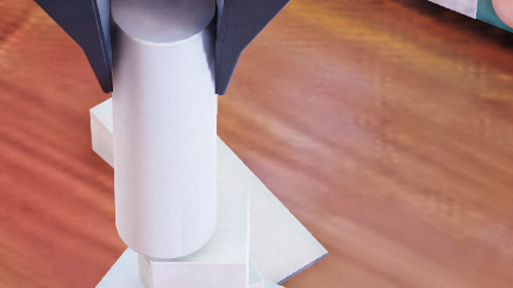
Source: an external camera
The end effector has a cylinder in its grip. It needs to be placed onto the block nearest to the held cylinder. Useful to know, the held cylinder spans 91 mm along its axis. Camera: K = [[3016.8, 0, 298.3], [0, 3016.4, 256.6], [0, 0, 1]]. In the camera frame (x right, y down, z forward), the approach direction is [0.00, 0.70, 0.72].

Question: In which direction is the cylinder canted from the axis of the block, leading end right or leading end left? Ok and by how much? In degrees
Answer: 0 deg
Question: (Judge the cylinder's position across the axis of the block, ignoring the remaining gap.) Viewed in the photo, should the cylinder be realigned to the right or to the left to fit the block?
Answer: Right
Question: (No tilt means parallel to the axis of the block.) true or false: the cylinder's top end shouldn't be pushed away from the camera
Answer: false
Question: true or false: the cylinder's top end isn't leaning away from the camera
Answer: true
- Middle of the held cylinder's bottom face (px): (166, 222)
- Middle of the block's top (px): (200, 227)
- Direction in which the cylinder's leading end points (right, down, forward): [-0.01, 0.66, 0.75]
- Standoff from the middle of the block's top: 3 mm
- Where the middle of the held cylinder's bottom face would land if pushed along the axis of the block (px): (166, 229)
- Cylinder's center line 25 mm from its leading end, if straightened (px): (163, 162)
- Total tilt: 3 deg
